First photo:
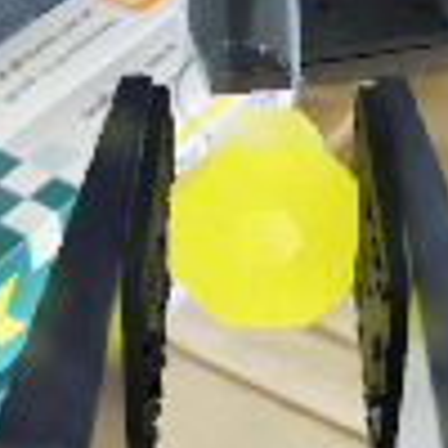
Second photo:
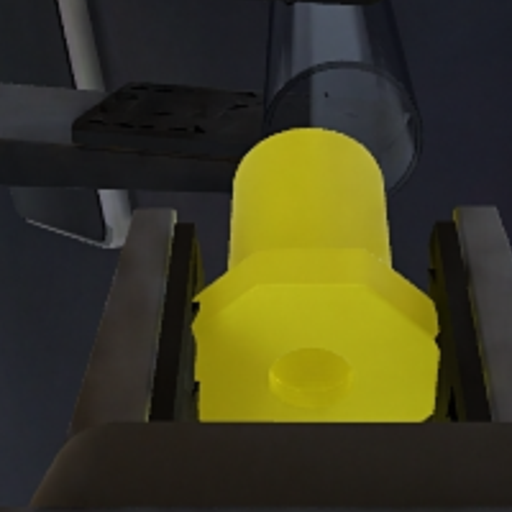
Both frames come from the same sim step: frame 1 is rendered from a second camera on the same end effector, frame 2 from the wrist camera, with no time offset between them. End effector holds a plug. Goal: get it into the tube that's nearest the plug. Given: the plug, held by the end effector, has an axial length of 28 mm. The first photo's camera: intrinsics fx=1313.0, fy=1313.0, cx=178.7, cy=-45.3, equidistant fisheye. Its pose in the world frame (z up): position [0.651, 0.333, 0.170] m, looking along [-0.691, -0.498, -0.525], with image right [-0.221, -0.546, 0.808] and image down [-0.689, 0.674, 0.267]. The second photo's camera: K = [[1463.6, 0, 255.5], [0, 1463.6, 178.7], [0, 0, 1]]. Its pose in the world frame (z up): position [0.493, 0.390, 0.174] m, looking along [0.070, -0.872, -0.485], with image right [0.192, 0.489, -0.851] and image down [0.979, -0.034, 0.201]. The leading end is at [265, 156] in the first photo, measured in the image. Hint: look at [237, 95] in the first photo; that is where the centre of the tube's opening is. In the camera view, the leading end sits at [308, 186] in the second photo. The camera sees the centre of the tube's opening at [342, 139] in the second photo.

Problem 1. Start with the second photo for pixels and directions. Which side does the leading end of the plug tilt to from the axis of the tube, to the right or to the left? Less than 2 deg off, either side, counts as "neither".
neither

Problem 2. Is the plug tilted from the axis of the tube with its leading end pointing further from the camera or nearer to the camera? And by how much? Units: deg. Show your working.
If it were straight, the plug would be seen about 21° from end-on
It's seen about 39° from end-on
Its back end leans 39 - 21 = 18° further from the camera, so its leading end points nearer to the camera
=> Nearer, 18 deg
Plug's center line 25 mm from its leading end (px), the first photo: [266, 229]
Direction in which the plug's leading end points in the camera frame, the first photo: [0.06, -0.20, 0.98]
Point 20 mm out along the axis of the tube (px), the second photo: [348, 203]
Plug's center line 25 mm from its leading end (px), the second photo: [311, 352]
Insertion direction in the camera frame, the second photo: [0.02, -0.36, 0.93]
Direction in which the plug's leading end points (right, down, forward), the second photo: [0.02, -0.62, 0.78]
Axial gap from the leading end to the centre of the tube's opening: 14.7 mm
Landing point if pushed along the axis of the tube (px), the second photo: [307, 140]
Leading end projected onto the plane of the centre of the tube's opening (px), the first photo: [265, 94]
